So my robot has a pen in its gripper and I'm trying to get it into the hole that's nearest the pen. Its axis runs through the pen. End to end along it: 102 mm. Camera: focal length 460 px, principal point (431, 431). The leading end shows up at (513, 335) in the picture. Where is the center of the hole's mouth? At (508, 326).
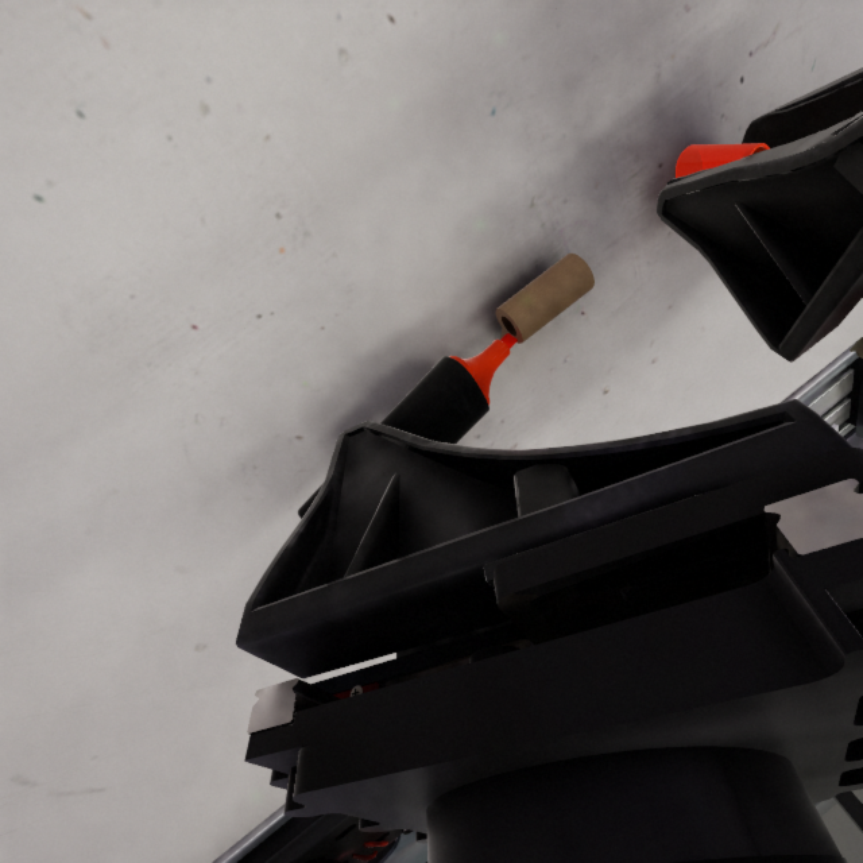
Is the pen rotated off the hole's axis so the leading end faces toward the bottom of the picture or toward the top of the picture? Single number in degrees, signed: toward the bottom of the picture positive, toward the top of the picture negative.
-7
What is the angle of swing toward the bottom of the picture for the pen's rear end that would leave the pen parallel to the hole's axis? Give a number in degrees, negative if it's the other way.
-7
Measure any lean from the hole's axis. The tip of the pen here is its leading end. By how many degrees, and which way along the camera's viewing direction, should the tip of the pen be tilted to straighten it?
11° toward the camera
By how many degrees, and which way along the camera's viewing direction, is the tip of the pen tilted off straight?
11° away from the camera
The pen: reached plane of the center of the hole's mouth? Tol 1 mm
Yes
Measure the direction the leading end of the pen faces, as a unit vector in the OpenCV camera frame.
[0.67, -0.70, 0.23]
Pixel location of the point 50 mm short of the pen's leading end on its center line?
(425, 427)
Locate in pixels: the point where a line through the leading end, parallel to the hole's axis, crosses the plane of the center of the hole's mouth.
(515, 334)
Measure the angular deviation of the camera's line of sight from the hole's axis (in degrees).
72°
